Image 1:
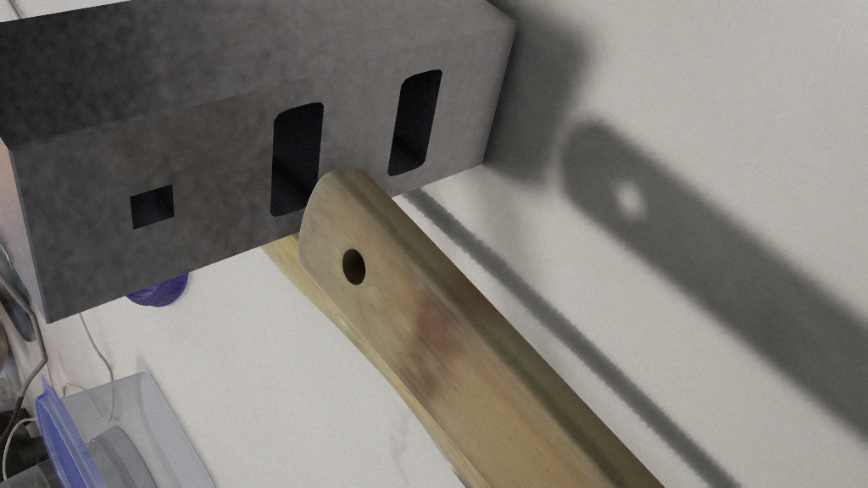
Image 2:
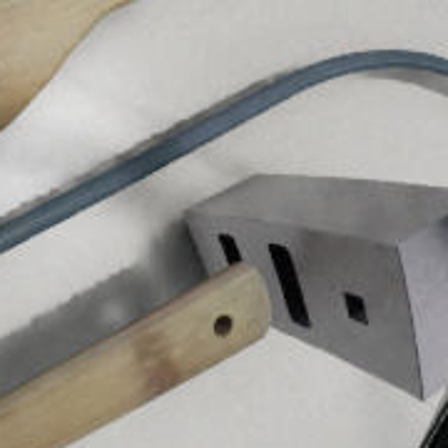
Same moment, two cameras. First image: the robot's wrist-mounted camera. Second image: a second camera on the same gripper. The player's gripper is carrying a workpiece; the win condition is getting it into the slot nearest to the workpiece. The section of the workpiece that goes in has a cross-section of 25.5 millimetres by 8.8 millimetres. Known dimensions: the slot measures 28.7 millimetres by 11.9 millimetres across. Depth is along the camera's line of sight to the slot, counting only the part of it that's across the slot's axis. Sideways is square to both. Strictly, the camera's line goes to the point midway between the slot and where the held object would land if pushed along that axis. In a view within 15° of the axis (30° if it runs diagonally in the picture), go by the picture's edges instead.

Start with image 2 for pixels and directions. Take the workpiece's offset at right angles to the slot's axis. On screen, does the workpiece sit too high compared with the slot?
Yes
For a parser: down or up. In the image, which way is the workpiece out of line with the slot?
up
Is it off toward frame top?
Yes
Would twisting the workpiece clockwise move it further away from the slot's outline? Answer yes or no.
Yes
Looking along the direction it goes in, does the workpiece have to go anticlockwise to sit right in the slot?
Yes
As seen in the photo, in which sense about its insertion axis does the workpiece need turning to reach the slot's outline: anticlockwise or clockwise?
anticlockwise
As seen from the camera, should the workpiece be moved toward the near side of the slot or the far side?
far
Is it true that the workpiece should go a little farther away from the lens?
Yes
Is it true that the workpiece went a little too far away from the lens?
No
